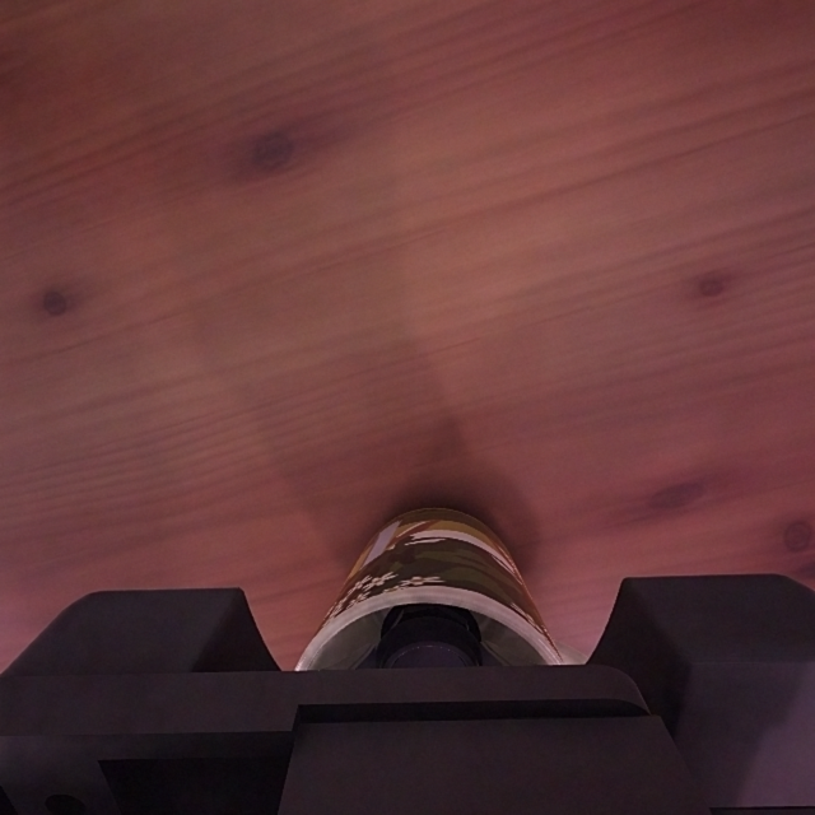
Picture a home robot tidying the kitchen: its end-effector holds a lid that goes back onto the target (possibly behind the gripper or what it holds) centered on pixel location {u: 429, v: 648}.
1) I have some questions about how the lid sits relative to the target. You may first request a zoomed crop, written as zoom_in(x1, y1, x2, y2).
zoom_in(300, 550, 490, 740)
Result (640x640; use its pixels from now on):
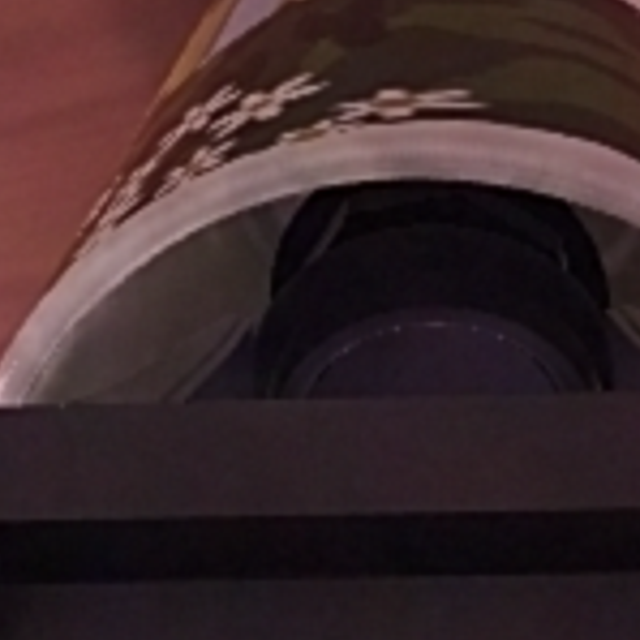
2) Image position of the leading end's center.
(432, 374)
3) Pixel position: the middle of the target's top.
(435, 331)
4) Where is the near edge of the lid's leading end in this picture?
(441, 222)
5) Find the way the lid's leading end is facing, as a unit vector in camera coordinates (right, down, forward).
[0.01, -0.27, 0.96]
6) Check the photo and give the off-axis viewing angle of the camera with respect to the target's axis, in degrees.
36
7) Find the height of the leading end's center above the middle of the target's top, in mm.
4.8
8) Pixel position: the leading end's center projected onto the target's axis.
(434, 364)
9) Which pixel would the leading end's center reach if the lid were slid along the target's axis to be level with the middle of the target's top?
(433, 340)
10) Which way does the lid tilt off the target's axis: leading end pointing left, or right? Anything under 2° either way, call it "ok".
left
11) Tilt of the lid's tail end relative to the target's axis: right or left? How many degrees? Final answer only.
5° right
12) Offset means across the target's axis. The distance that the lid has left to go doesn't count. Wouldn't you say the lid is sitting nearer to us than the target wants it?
No
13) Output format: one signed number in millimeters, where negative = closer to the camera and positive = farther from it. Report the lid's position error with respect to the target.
1.0
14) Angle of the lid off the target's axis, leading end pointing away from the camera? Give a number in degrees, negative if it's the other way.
-9
